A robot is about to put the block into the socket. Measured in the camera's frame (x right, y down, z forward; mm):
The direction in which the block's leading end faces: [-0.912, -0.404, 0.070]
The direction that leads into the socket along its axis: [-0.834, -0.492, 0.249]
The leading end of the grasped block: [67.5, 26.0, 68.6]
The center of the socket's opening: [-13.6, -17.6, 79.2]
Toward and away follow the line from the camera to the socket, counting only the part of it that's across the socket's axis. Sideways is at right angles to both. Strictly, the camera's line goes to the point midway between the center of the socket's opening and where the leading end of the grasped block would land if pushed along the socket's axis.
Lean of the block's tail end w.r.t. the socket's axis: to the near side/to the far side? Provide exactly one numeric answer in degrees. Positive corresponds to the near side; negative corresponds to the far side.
-11
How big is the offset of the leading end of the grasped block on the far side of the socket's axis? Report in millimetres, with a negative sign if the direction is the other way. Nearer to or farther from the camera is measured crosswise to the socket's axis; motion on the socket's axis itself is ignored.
+13
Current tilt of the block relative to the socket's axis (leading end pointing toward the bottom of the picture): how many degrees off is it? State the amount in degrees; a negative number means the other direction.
+5
